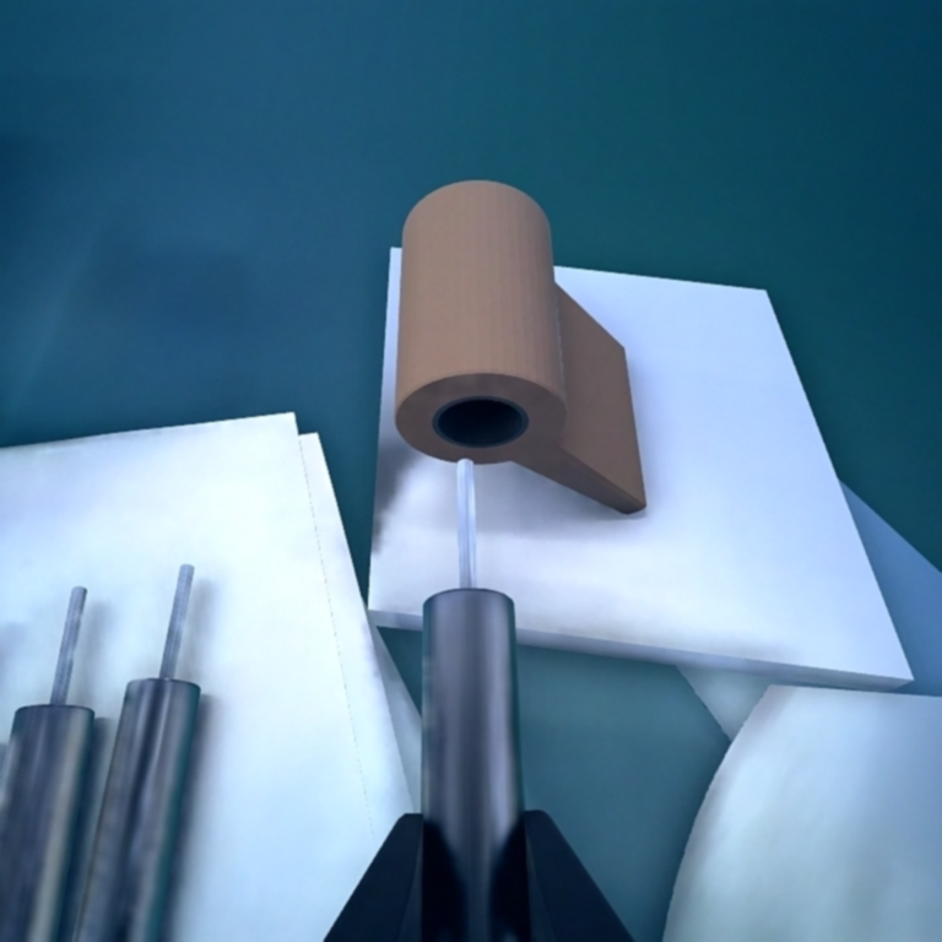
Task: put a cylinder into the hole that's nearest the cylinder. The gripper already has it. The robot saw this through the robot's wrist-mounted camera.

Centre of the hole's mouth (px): (480, 423)
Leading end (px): (465, 461)
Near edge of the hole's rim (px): (480, 399)
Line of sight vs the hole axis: 57.6 degrees
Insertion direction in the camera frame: [-0.01, -0.88, 0.48]
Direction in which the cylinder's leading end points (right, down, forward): [-0.02, -0.86, 0.51]
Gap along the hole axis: 11 mm
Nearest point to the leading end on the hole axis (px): (481, 474)
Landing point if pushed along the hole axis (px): (464, 409)
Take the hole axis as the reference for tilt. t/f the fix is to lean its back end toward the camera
false
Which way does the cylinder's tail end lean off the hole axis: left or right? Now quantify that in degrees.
0.7 degrees right
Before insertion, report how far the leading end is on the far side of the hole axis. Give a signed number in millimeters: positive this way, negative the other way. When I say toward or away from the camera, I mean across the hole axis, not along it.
-5
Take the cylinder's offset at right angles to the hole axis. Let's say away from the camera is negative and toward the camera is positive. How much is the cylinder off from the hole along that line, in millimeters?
+5 mm
